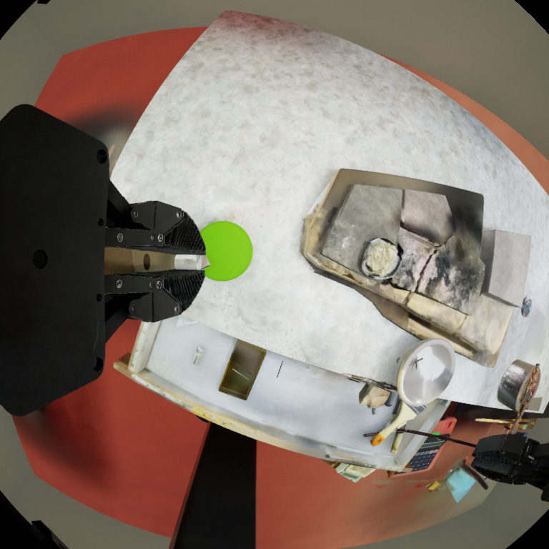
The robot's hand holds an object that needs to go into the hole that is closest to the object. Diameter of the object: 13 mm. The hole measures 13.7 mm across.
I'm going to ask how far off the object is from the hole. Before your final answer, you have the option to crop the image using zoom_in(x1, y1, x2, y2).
zoom_in(110, 200, 210, 300)
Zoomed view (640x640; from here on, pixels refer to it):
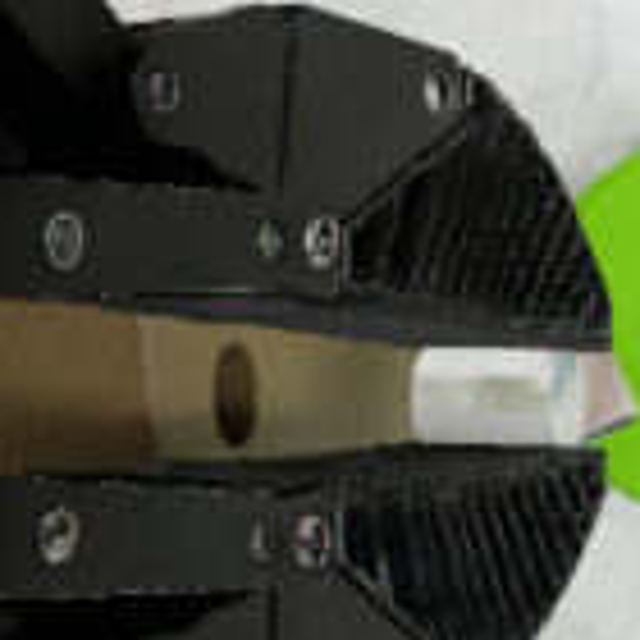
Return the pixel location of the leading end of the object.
[430, 396]
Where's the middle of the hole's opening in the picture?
[235, 395]
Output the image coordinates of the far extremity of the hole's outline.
[257, 395]
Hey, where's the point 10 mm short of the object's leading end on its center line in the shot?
[502, 397]
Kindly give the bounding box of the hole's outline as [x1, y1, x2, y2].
[212, 342, 257, 449]
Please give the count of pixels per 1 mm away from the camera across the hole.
3.3
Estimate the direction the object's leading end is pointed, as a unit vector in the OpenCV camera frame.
[-1.00, -0.03, 0.07]
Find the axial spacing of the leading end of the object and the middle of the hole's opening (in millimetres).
26
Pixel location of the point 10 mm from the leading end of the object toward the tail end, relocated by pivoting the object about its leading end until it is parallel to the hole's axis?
[505, 394]
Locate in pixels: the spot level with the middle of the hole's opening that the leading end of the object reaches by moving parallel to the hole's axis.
[244, 400]
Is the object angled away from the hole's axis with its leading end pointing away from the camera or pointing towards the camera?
away
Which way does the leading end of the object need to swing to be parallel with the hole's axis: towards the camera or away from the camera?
towards
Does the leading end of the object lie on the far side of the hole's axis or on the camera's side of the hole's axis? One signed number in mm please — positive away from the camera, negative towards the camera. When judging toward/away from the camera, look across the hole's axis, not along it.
2
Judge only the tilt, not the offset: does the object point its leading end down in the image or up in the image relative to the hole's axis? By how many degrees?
1.7° up
